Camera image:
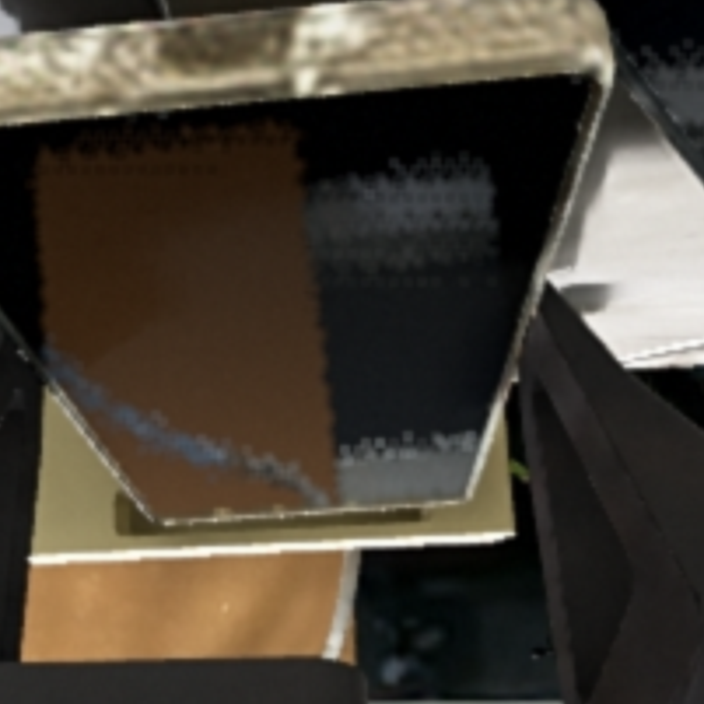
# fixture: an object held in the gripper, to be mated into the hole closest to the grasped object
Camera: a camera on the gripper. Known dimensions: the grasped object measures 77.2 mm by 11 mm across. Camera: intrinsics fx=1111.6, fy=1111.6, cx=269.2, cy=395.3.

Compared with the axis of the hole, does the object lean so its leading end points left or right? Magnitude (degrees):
right, 3°
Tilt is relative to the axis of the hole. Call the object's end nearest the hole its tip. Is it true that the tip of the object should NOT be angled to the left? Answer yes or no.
no
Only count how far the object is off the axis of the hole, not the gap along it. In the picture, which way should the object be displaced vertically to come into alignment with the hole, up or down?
Down
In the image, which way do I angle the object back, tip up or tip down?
Tip up
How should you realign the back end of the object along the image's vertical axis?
Tilt it down
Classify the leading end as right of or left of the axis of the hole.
right
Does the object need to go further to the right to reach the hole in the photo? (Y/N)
N
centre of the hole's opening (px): [272, 504]
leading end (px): [309, 494]
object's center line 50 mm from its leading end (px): [296, 428]
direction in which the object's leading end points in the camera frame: [0.08, 0.34, 0.94]
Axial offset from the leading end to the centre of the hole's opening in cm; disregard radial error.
Can't tell exactly from nearly end-on: about 0.00 to 1.40 cm. A look from the side would help.
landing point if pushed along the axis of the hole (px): [309, 497]
